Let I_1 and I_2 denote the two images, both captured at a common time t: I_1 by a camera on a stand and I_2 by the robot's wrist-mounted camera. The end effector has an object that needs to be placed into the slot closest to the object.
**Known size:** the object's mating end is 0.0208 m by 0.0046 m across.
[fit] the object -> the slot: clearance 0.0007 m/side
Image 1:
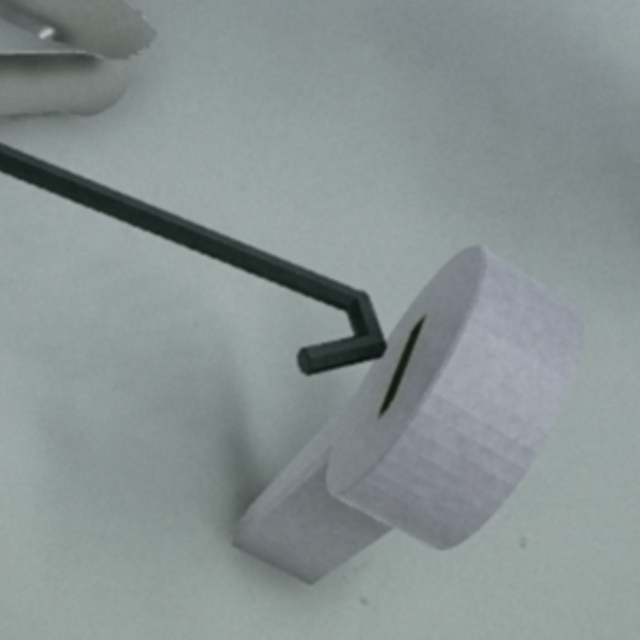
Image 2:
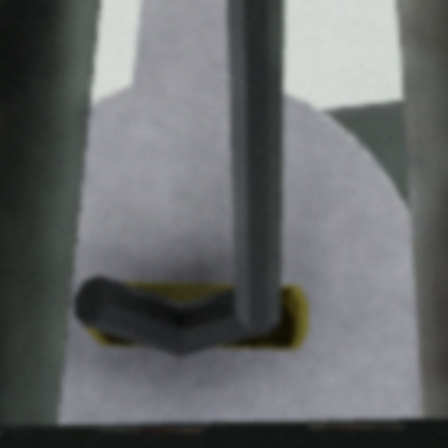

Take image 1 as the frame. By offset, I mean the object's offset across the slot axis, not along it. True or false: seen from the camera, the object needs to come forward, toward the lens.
False
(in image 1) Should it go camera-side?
No.
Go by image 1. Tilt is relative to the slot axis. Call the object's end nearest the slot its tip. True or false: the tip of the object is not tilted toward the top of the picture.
False
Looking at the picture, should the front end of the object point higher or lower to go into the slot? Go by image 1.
lower
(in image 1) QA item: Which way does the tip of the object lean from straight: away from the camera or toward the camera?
The tip leans 6° toward the camera.
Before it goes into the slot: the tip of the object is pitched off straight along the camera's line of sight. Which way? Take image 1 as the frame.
Toward the lens
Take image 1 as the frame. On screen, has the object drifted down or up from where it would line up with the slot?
Up
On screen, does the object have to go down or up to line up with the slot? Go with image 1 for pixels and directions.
Down
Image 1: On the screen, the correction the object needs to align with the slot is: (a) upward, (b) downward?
(b) downward
